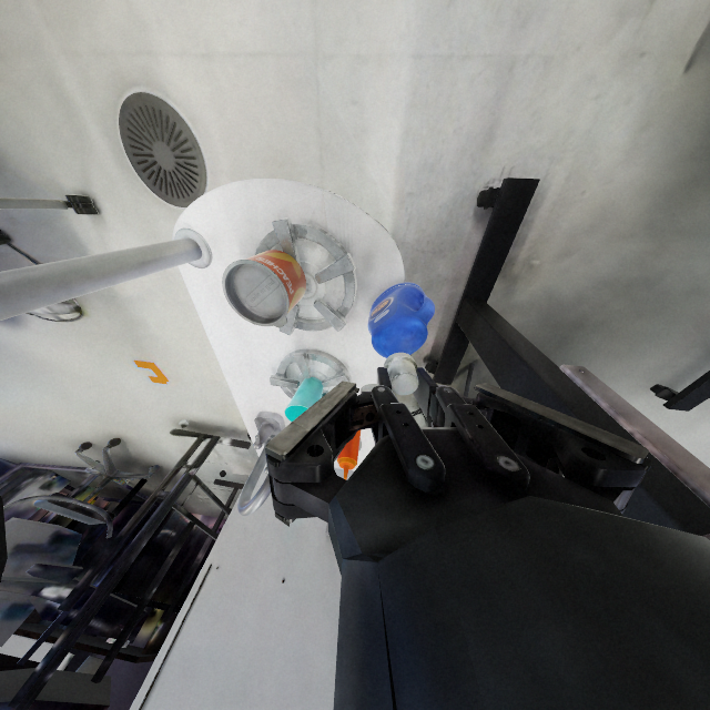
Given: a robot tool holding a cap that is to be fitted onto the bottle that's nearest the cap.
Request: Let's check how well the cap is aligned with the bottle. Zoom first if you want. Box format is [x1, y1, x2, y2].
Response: [350, 290, 470, 410]
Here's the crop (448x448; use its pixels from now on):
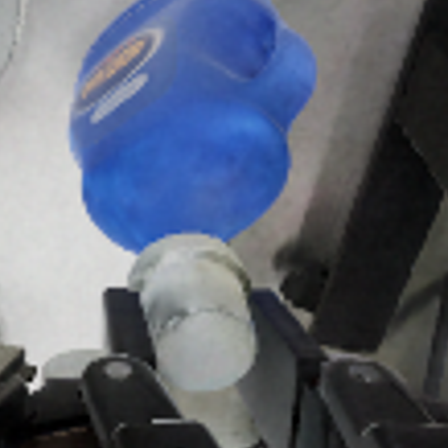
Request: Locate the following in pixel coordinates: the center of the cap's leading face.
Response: (184, 284)
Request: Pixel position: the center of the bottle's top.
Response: (195, 217)
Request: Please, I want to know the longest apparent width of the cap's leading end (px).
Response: 120
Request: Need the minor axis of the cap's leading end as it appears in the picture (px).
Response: 100
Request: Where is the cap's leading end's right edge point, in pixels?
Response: (244, 276)
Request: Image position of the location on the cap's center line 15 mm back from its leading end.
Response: (196, 323)
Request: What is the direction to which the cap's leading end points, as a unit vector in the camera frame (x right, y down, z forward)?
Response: [0.03, -0.46, 0.89]
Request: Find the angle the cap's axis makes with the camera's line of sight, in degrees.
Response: 32
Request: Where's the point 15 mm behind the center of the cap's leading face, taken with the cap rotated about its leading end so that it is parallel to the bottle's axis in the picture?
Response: (188, 331)
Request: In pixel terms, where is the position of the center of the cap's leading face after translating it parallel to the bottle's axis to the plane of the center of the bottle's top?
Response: (179, 220)
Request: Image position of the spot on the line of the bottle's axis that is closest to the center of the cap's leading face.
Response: (202, 282)
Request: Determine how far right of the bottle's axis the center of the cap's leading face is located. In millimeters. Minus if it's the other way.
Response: -4
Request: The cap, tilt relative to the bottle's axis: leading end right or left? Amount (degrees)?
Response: 7° left
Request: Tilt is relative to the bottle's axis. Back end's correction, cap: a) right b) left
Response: b
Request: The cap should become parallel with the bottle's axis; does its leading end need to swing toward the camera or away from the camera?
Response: Toward
